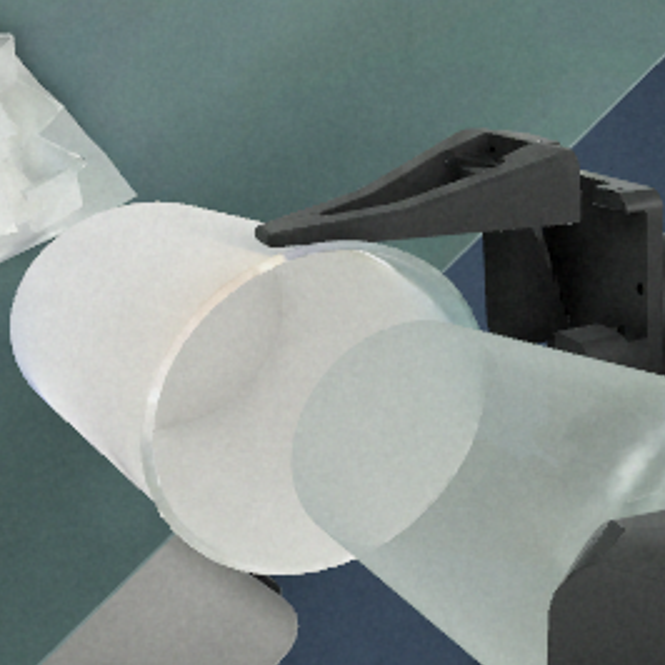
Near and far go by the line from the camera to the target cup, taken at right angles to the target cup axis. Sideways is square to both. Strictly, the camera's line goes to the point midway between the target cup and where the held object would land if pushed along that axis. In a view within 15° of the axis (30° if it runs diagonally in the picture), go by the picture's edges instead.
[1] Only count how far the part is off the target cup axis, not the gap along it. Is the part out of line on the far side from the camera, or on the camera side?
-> On the camera side, 9.2 mm.
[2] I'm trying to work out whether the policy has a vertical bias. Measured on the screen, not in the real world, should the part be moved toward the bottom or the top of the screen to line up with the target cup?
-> Bottom
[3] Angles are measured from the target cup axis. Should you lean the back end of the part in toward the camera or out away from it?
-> toward
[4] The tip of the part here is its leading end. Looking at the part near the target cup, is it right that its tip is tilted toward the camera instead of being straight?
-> Yes
